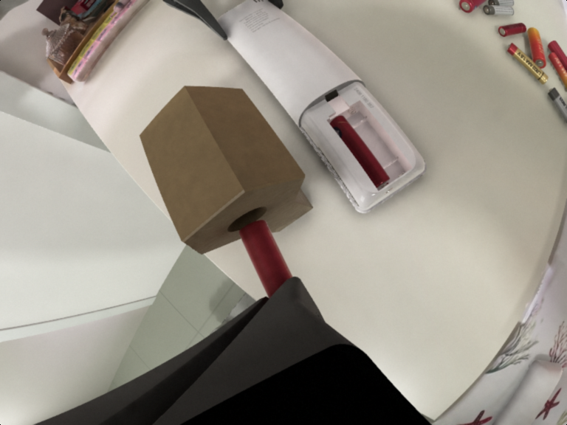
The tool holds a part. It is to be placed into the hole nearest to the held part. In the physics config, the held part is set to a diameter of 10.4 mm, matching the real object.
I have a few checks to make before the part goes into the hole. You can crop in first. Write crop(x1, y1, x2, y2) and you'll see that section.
crop(190, 180, 330, 320)
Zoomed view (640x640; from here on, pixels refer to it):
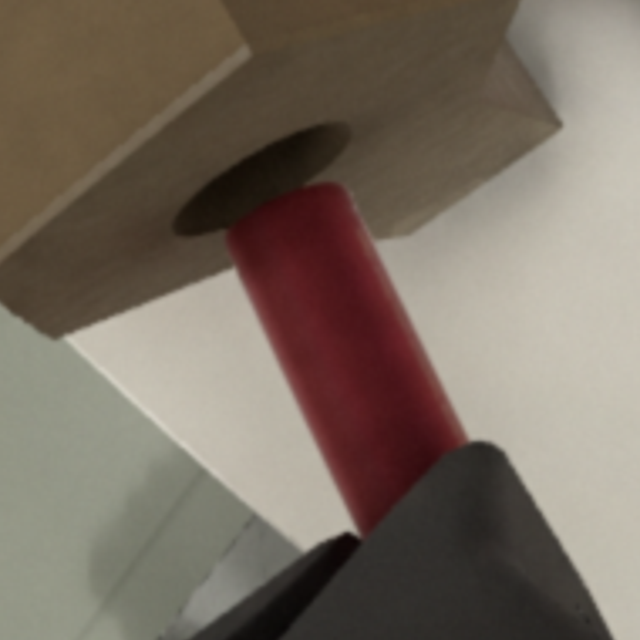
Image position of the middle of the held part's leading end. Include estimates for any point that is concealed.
(281, 206)
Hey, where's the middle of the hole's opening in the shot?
(263, 181)
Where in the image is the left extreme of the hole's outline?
(173, 234)
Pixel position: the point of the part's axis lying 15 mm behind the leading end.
(367, 389)
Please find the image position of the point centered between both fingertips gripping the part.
(448, 563)
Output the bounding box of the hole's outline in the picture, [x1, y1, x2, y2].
[172, 122, 352, 237]
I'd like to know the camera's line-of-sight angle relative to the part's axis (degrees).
77°
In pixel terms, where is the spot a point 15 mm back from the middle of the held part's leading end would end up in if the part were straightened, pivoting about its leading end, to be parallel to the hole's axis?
(385, 379)
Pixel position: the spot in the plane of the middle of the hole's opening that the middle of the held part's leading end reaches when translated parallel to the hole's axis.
(269, 185)
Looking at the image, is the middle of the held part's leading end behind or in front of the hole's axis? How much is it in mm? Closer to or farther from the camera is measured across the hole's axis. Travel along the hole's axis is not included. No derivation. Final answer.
behind, 1.9 mm
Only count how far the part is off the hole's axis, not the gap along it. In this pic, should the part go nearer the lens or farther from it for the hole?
Nearer
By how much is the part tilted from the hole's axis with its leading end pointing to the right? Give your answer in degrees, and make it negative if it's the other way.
6
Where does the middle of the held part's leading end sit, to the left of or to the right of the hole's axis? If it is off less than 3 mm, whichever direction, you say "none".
none
